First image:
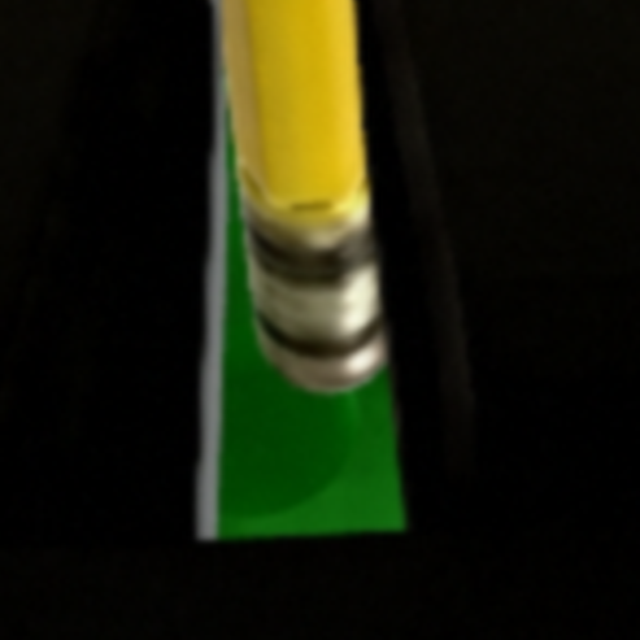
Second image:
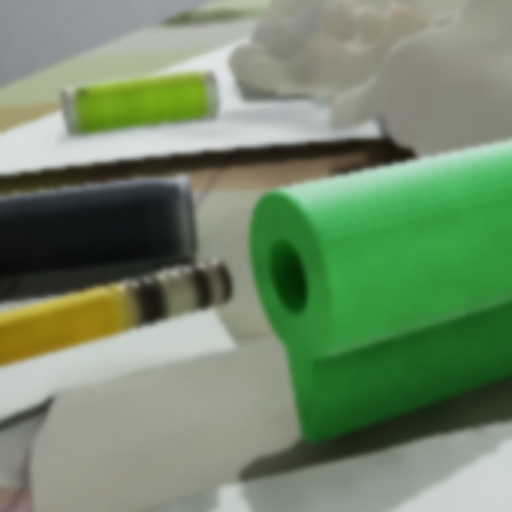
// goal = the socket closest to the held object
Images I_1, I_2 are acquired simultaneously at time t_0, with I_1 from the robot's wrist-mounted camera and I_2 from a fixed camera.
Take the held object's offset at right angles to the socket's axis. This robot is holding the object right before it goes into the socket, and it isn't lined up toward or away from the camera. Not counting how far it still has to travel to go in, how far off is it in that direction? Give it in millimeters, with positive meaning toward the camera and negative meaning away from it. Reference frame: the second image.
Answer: -4 mm

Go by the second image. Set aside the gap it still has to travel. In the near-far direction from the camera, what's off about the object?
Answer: It's too far from the camera.

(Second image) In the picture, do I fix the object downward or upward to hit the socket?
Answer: Fix it downward in the picture.

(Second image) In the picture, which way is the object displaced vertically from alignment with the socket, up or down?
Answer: Up

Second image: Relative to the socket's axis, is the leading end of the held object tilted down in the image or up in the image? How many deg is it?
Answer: Up, 1°

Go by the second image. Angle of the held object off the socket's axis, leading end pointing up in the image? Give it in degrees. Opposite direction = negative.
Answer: 1
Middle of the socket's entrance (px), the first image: [251, 419]
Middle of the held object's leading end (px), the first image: [327, 337]
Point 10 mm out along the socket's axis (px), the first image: [239, 331]
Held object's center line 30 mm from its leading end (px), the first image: [297, 26]
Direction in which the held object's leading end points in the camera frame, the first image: [0.06, 0.65, 0.76]
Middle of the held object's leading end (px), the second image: [223, 280]
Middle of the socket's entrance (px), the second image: [288, 276]
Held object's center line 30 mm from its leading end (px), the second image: [44, 328]
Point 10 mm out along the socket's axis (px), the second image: [231, 291]
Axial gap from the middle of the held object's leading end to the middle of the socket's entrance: 0.009 m
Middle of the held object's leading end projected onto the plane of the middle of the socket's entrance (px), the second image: [273, 267]
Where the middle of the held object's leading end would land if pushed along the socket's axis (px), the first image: [335, 417]

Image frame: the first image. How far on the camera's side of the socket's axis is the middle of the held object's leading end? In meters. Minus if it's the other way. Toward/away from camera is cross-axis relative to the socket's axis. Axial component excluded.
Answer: 0.001
